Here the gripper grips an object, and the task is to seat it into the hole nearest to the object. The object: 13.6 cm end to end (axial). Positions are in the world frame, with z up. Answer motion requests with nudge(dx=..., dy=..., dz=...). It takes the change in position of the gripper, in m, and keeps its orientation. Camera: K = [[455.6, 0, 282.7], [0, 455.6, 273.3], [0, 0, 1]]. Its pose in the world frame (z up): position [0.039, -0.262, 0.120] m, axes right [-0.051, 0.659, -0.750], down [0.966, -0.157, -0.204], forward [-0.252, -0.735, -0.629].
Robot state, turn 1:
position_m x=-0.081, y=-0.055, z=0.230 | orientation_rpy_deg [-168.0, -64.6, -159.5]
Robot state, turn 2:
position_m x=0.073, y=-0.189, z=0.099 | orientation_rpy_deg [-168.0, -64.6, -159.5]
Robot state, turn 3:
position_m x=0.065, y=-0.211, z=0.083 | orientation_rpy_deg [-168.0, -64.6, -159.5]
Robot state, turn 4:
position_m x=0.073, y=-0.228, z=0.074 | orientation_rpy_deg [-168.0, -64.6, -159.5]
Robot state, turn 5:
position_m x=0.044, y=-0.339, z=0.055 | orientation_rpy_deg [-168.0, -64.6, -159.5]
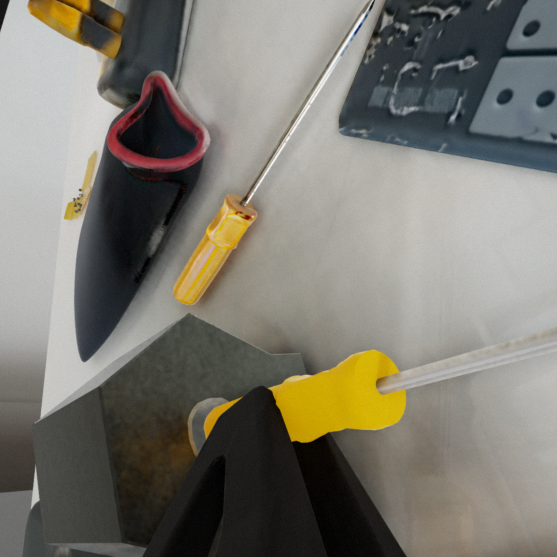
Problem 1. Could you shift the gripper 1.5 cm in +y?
nudge(dx=0.000, dy=0.015, dz=0.000)
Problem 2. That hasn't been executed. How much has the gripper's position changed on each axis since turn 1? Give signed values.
x=0.125, y=-0.284, z=-0.175
